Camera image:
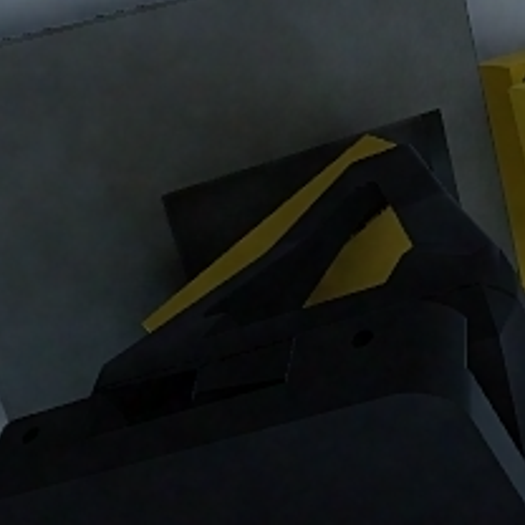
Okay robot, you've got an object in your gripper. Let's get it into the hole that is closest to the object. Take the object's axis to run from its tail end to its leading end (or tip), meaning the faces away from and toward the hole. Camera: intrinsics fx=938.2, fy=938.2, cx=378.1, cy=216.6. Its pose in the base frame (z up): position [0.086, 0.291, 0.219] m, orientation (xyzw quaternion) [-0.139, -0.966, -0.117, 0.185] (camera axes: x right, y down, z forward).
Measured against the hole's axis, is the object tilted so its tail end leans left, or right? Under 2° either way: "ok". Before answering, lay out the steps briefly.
Leading end at (295, 275)
10 mm back along its center line: (316, 289)
If it were straight, that would be at (309, 286)
The difference has a component of 7.2 px right
At about 4.46 px/mm, that's 7.2 / 4.46 = 1.6 mm
Its tail end leans asin(1.6 / 10) = 9° that way, so its leading end points left
=> right
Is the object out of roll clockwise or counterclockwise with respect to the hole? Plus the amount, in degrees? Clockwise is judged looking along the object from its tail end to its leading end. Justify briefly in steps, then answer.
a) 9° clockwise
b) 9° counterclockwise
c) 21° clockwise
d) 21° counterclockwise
Across its leading end, its midline runs from (183, 372) to (397, 185)
Matched to the hole, that would run from (161, 331) to (411, 226)
So it's rolled about 21° counterclockwise
=> d
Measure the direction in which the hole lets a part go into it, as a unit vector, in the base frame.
[0.00, 0.00, -1.00]
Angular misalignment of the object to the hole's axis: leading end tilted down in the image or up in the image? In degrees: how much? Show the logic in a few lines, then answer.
Leading end at (295, 275)
10 mm back along its center line: (316, 289)
If it were straight, that would be at (309, 286)
The difference has a component of 4.8 px down in the image
At about 4.53 px/mm, that's 4.8 / 4.53 = 1.1 mm
Its tail end leans asin(1.1 / 10) = 6° that way, so its leading end points up in the image
=> up, 6°
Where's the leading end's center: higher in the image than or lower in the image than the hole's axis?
lower
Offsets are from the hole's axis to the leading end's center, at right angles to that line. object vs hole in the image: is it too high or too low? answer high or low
low
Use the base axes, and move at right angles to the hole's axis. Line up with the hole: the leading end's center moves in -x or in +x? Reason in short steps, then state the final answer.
Move right ≈ 10.1 mm, along [-0.97, 0.24, 0.00]
Move down in the image ≈ -9.5 mm, along [0.24, 0.97, 0.00]
x: 10.1 × -0.97 + -9.5 × 0.24 = -12.1 mm
=> -x
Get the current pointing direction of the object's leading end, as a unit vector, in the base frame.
[0.13, -0.14, -0.98]
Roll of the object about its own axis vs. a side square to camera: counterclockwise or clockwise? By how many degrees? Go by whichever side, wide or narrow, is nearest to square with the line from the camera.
clockwise, 17°
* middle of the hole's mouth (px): (327, 224)
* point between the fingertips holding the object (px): (416, 216)
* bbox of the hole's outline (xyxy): [160, 107, 470, 348]
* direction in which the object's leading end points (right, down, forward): [-0.53, -0.26, 0.81]
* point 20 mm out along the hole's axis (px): (359, 241)
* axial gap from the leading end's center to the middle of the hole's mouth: 6.6 mm
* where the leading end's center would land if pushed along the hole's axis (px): (286, 268)
